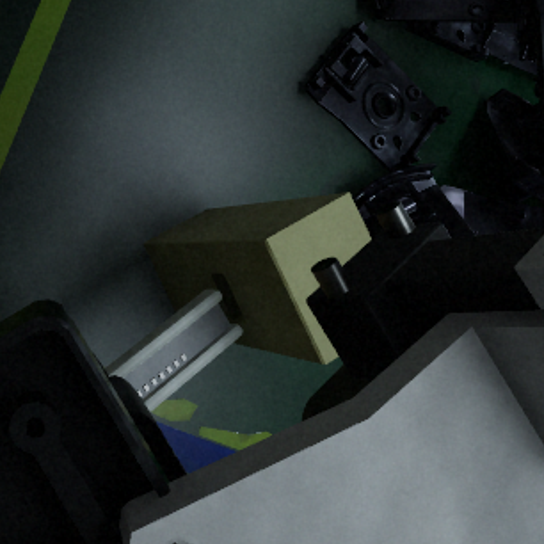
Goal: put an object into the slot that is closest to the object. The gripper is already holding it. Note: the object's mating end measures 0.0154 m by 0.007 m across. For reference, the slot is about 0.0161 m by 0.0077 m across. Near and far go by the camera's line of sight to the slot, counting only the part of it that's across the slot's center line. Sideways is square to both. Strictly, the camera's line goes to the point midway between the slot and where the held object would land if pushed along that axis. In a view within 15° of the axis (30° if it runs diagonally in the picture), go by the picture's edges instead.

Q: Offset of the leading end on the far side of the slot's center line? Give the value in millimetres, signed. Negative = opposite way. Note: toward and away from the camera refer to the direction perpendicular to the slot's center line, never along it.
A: -1
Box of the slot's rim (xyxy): [210, 272, 247, 324]

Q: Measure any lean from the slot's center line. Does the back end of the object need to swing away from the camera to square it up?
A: Yes

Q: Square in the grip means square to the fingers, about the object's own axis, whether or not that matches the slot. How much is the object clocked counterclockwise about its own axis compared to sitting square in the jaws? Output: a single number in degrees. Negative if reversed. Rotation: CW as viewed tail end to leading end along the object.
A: -1
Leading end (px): (225, 309)

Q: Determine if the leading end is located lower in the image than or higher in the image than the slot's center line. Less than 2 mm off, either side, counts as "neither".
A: Lower

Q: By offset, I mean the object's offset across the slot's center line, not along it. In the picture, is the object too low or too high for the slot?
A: It's too low in the picture.
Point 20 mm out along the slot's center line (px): (173, 330)

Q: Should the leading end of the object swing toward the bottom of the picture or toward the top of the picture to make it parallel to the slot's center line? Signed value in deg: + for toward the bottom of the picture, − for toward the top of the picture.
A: 7
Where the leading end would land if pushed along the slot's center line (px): (234, 305)
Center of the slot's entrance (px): (228, 297)
